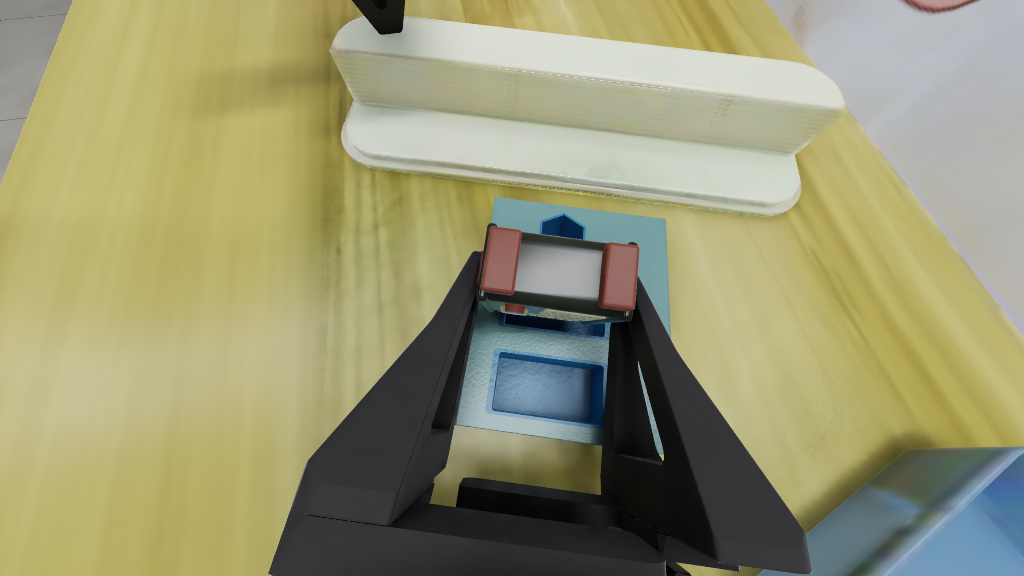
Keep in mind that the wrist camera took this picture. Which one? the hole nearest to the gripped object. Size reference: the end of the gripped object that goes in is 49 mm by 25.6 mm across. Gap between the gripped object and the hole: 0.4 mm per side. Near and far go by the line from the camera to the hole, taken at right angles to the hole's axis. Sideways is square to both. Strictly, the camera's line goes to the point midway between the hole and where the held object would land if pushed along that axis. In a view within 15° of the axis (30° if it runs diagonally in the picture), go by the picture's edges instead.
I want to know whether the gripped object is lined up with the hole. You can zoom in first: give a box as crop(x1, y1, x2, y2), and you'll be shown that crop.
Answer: crop(420, 120, 690, 390)
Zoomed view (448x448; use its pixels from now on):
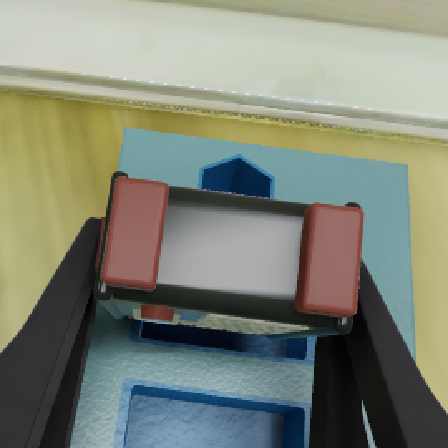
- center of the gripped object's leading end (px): (198, 287)
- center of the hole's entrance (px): (226, 306)
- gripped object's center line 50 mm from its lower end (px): (223, 257)
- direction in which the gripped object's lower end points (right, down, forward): [-0.01, 0.14, 0.99]
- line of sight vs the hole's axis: 19°
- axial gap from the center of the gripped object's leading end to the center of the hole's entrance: 2 mm
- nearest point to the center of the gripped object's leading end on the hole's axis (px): (227, 304)
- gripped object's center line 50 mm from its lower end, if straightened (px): (226, 210)
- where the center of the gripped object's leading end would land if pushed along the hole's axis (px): (198, 289)

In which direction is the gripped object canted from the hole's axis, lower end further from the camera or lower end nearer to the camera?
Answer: further

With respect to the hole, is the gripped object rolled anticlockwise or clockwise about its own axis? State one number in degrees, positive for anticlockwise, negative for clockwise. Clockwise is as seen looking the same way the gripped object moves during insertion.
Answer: 0
